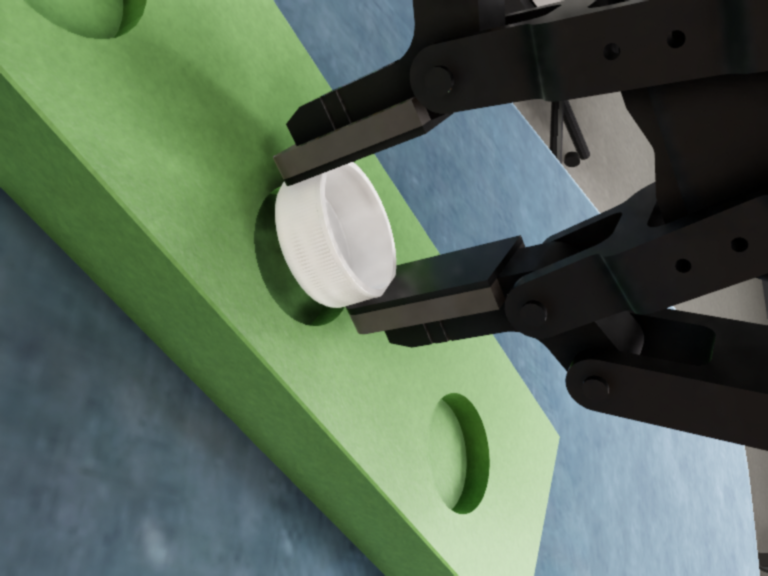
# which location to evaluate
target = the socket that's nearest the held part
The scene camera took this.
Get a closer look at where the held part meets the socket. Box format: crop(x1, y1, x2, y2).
crop(140, 80, 440, 380)
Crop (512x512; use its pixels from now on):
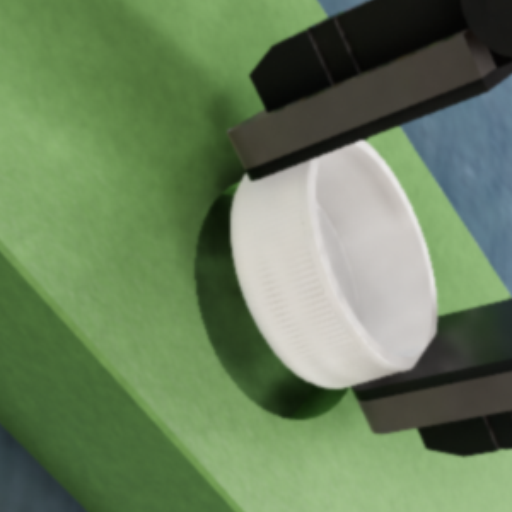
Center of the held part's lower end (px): (292, 278)
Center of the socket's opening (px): (285, 298)
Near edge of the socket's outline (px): (203, 323)
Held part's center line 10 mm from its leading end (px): (357, 255)
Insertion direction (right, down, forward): [-0.80, 0.19, 0.57]
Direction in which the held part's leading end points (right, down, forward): [-0.87, 0.27, 0.41]
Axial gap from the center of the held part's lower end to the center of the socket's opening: 3.0 mm
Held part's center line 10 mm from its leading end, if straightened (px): (350, 261)
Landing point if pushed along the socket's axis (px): (276, 283)
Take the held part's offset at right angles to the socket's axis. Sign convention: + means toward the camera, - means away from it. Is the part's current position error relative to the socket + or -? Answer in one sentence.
The error is +.
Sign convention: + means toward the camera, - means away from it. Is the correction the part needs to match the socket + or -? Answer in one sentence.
The correction is -.
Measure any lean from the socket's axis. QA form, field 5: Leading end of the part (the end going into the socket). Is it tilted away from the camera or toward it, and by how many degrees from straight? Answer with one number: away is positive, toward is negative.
-11°
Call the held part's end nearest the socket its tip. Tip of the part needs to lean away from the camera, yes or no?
Yes
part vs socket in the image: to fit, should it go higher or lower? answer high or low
low
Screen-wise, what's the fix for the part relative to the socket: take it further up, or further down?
Take it further down on the screen.
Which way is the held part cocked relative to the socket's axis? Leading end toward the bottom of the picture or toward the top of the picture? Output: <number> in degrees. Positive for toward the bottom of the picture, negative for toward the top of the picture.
3
